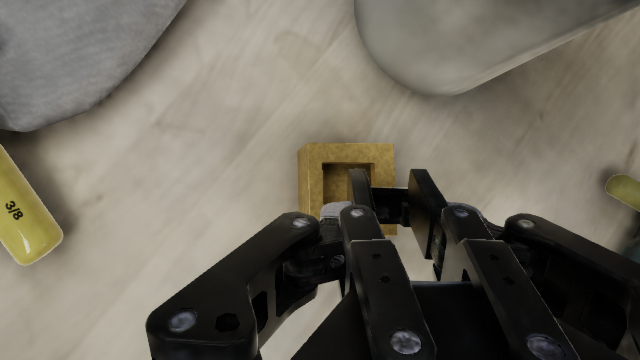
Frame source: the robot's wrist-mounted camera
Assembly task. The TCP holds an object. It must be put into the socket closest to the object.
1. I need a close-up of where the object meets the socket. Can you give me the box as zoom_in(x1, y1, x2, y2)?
zoom_in(240, 150, 400, 310)
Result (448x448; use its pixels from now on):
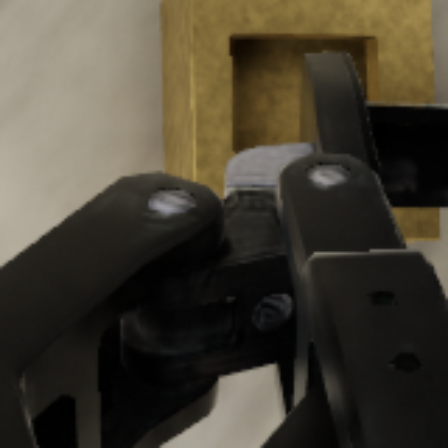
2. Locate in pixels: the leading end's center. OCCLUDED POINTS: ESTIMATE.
x=399, y=154
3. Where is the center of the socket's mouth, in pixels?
x=307, y=93
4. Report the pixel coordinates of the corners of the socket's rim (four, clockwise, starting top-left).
x=230, y=33, x=378, y=33, x=382, y=151, x=233, y=156
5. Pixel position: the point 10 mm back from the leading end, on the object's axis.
x=411, y=166
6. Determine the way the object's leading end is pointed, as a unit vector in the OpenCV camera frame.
[-0.02, -0.12, 0.99]
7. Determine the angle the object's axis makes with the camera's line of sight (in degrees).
14°
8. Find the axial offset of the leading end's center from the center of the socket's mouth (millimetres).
14.0 mm
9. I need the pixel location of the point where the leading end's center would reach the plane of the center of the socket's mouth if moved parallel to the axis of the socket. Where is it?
x=368, y=155
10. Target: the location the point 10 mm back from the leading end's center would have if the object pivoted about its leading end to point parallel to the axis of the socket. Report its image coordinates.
x=424, y=154
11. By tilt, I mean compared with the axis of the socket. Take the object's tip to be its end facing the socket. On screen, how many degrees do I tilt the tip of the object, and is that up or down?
10°, down
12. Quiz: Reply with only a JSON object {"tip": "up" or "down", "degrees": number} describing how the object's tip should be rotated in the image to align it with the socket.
{"tip": "down", "degrees": 10}
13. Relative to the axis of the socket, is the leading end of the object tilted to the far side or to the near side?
far side
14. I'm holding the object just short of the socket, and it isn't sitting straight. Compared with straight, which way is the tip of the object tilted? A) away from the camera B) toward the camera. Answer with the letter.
A
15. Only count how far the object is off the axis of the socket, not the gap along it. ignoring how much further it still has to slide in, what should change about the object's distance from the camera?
make it closer
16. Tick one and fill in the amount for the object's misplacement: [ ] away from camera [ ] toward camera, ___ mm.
Away from camera, 9.8 mm
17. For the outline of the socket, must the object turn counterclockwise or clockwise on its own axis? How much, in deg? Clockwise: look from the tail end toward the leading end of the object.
counterclockwise, 1°
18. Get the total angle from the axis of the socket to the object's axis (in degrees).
16°
